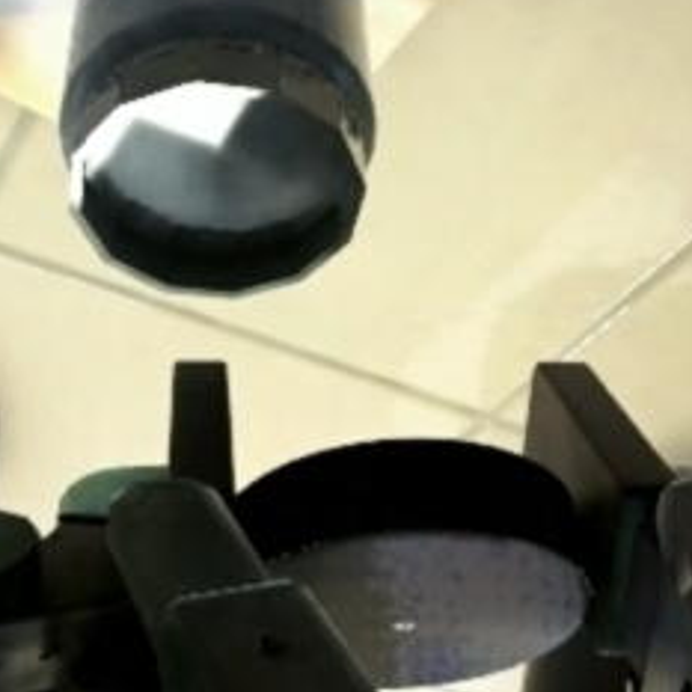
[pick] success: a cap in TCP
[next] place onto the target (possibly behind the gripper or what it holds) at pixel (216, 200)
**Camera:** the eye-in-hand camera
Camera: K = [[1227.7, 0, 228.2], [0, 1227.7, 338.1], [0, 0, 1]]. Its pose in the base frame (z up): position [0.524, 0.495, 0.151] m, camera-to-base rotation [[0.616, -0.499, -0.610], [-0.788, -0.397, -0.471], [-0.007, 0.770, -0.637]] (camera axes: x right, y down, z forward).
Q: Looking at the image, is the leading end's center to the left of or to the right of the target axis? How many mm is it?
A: right, 20.6 mm
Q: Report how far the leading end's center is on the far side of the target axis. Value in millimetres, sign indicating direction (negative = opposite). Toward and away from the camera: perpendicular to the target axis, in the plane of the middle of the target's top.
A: 24.5
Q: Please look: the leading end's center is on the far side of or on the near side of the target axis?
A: far side
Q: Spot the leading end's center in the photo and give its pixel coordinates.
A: (393, 530)
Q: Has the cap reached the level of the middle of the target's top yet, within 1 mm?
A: no
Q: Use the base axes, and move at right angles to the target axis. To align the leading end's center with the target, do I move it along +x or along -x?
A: +x
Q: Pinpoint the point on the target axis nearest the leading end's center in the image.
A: (212, 422)
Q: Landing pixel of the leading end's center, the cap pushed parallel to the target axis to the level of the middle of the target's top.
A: (374, 317)
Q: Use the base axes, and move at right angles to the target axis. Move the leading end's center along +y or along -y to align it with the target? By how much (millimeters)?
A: +y, 31.7 mm
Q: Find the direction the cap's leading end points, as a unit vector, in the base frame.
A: [0.03, 0.04, -1.00]
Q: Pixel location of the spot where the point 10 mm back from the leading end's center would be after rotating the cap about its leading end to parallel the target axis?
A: (400, 603)
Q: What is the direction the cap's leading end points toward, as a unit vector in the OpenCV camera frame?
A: [-0.01, -0.80, 0.60]
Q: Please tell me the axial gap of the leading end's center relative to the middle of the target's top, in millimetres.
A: 35.0 mm
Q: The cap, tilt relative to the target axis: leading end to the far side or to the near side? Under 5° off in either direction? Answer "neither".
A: neither
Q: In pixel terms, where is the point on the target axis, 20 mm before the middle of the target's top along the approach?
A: (214, 318)
